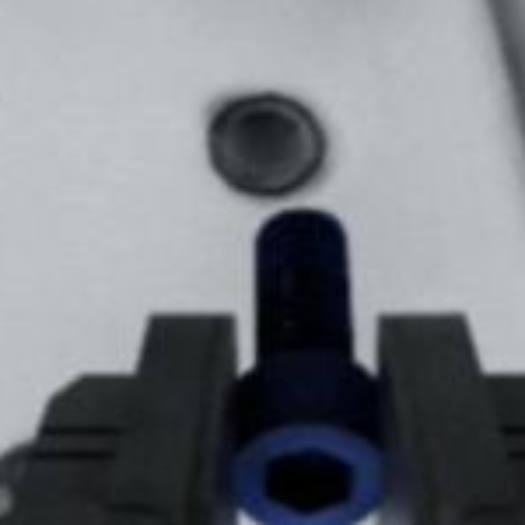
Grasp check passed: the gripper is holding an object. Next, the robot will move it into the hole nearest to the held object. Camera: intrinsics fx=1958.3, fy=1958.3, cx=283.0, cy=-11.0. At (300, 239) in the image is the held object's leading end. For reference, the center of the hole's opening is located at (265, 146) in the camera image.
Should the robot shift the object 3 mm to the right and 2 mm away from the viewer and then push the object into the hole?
Not yet. That move goes the wrong way. Swing the object's rear end 12° toward the viewer, pivoting on its leading end. Move the object 3 mm to the left and 2 mm away from the viewer. Then slide it straight in.

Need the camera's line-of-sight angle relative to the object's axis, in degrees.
41

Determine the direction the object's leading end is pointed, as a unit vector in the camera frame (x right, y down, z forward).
[-0.02, -0.56, 0.83]

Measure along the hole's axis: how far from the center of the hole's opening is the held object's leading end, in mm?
22 mm

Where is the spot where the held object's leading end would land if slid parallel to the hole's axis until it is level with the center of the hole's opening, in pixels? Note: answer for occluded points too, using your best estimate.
(299, 128)
